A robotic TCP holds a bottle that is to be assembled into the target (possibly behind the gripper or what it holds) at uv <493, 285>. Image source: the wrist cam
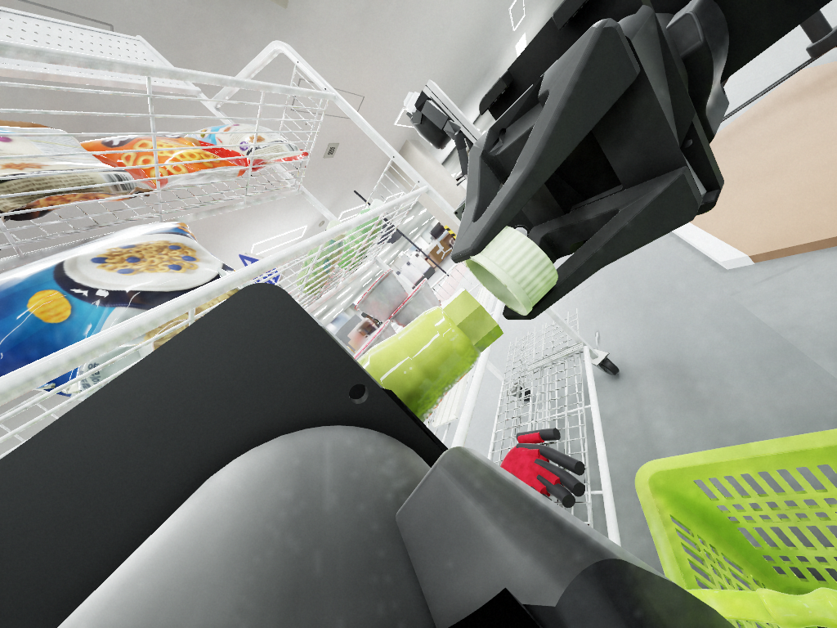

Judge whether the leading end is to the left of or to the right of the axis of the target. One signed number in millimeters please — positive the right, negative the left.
+3.5
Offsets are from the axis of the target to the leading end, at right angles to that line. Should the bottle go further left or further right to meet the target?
left
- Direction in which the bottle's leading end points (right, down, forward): [0.74, -0.67, -0.10]
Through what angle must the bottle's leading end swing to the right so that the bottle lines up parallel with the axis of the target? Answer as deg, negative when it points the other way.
-4
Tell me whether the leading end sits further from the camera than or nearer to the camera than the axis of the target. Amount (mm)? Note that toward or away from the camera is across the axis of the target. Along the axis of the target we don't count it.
Further, 14.9 mm
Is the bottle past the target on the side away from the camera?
Yes
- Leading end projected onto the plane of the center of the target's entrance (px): (495, 296)
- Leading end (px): (481, 309)
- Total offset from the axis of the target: 15.3 mm
